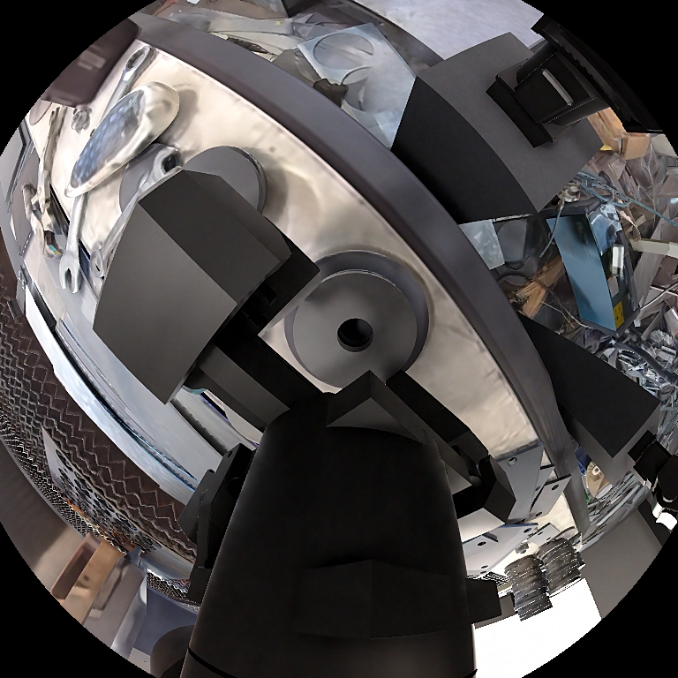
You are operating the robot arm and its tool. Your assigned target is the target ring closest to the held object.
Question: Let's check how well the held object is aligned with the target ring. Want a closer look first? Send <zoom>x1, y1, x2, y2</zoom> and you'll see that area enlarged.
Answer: <zoom>270, 200, 480, 410</zoom>
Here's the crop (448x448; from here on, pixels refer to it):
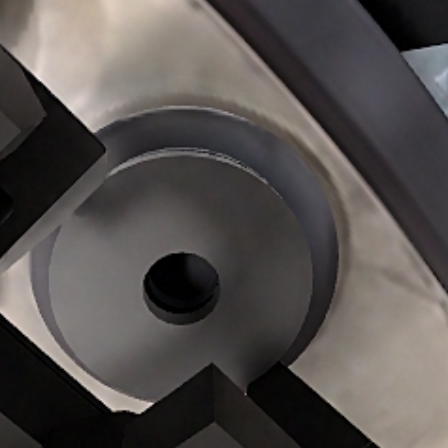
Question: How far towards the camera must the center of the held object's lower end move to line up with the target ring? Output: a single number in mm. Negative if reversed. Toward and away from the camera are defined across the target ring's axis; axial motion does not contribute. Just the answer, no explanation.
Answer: -0.4
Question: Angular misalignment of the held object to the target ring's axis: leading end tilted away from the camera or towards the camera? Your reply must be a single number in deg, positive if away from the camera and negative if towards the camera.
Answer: -4
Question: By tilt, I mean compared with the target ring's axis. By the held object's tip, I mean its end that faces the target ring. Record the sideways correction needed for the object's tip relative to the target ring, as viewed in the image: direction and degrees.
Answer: Right, 3°
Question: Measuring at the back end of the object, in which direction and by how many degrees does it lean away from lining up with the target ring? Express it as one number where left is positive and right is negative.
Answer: -3°
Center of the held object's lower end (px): [180, 279]
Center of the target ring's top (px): [182, 274]
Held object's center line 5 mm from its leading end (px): [181, 286]
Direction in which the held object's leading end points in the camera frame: [0.02, -0.40, 0.92]
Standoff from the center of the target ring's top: 6.7 mm
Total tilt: 5 degrees
